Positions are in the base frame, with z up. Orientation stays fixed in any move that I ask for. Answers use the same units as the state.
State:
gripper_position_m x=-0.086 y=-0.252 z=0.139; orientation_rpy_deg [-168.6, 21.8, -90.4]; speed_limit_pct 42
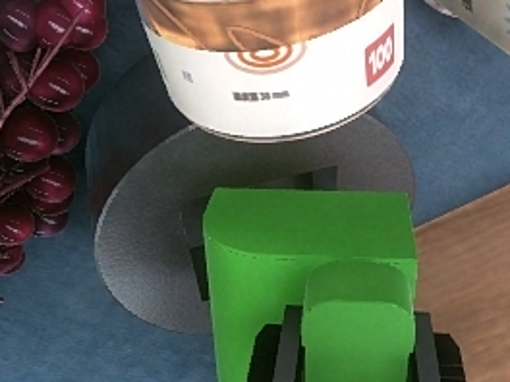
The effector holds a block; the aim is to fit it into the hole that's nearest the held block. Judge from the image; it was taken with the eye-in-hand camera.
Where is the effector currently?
x=-0.086 y=-0.252 z=0.139
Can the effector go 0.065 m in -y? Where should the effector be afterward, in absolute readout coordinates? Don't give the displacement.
x=-0.086 y=-0.317 z=0.139
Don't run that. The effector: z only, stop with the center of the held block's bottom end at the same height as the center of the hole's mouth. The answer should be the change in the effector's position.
x=0.000 y=0.000 z=-0.040
